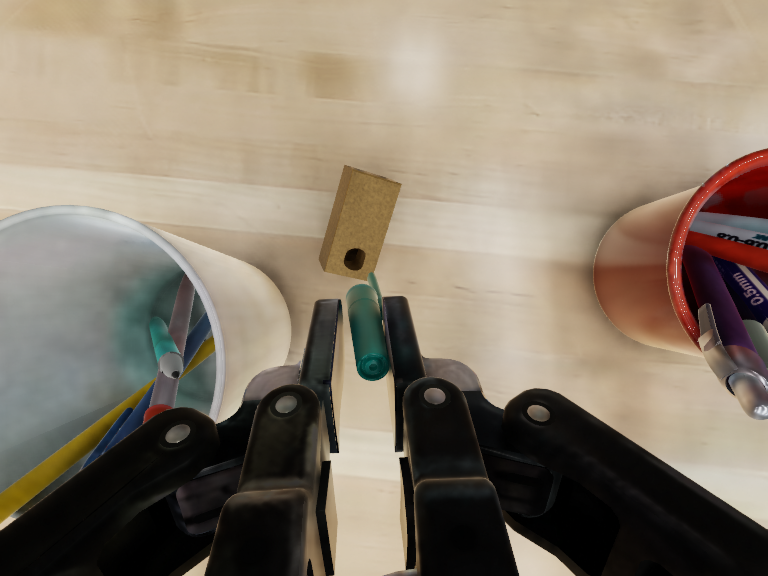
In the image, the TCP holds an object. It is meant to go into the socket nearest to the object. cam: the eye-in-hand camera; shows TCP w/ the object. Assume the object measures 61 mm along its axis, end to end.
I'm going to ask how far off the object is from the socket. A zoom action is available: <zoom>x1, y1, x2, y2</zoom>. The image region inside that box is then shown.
<zoom>310, 220, 430, 340</zoom>
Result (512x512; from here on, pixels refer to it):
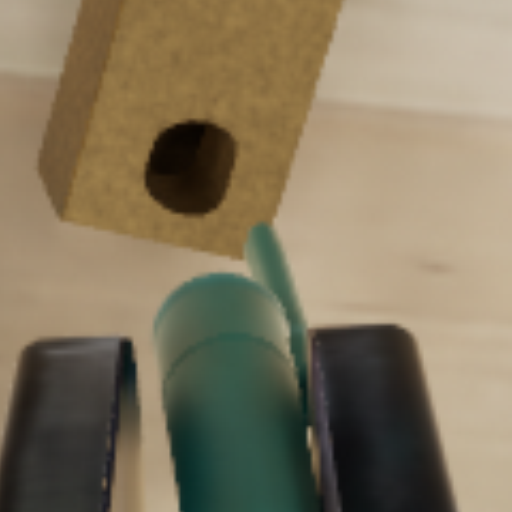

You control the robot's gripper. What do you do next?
Tilt the object's tail end 9.1 degrees to the right, pivoting on its leading end. Shift the object 3.7 mm toward the bottom of the picture. Then push it straight in.
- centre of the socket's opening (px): [190, 167]
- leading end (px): [259, 237]
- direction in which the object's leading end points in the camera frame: [-0.10, -0.38, 0.92]
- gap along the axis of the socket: 32.5 mm
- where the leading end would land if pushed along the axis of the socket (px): [183, 132]
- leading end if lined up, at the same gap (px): [267, 278]
